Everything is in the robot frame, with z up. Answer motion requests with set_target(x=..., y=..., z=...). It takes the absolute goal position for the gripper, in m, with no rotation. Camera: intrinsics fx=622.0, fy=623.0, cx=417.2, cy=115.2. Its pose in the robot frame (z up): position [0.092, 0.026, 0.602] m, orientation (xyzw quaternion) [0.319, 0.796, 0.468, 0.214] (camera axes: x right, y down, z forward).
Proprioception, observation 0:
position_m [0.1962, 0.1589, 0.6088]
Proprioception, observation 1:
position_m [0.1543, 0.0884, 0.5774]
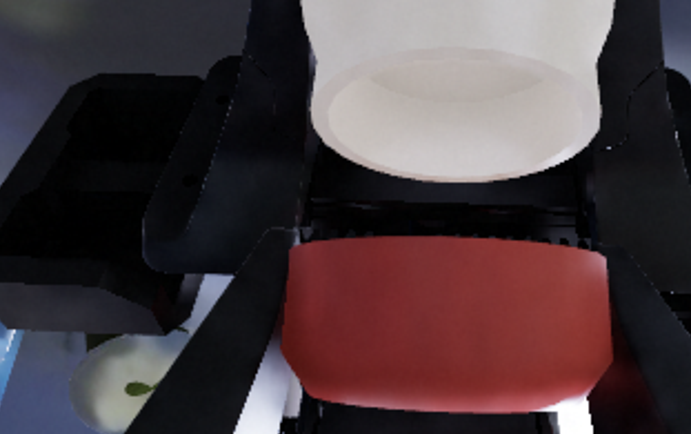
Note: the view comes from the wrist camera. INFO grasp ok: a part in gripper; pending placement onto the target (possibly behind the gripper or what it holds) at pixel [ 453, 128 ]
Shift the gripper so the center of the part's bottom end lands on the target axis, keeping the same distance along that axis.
set_target(x=0.1418, y=0.0761, z=0.5774)
